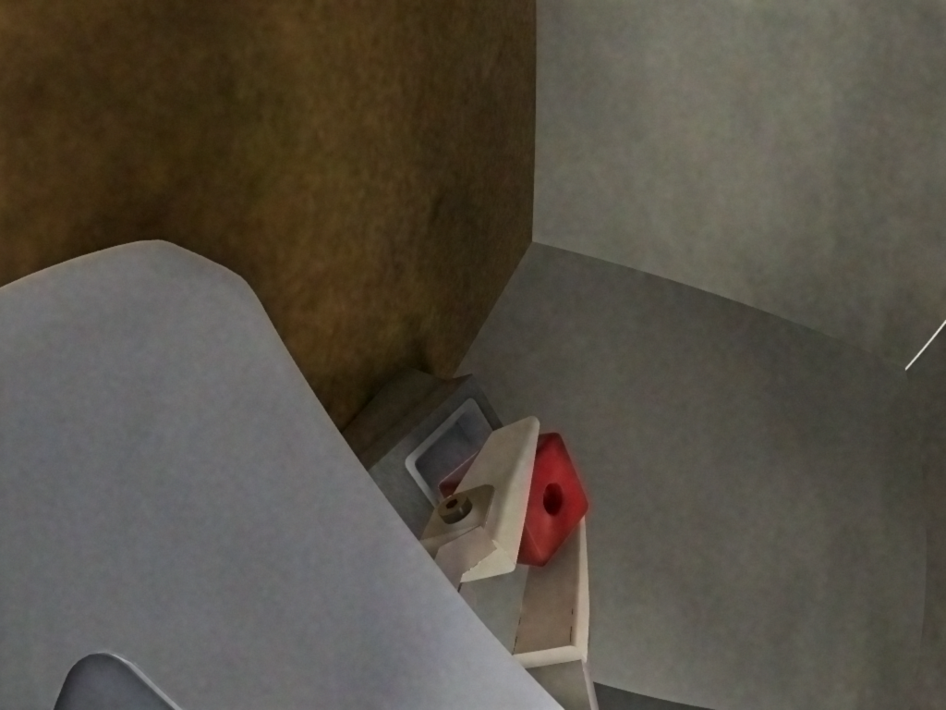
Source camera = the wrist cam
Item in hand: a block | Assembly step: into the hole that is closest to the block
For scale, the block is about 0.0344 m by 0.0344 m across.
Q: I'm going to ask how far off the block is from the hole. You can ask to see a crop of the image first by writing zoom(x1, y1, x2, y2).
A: zoom(270, 370, 590, 690)
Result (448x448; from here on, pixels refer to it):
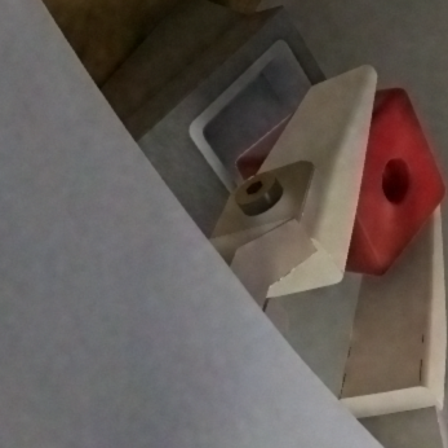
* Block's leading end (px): [298, 178]
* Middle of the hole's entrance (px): [276, 140]
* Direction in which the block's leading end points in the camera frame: [-0.67, 0.21, 0.71]
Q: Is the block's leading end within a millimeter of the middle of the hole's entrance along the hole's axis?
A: No
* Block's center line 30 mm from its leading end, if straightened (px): [382, 180]
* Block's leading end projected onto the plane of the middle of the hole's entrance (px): [268, 177]
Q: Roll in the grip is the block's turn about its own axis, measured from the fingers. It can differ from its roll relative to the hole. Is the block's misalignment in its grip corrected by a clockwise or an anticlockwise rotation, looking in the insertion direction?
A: Anticlockwise
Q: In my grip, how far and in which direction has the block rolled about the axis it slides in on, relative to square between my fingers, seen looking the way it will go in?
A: 8° clockwise
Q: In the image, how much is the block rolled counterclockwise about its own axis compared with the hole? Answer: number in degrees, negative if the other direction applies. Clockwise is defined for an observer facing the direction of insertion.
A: -8
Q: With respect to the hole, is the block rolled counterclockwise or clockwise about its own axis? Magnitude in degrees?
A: Clockwise, 8°
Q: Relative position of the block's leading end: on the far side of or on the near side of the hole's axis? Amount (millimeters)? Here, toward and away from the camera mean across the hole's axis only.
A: Near side, 3 mm
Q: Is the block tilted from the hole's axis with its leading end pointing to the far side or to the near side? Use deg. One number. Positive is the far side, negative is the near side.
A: 0
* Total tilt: 0°
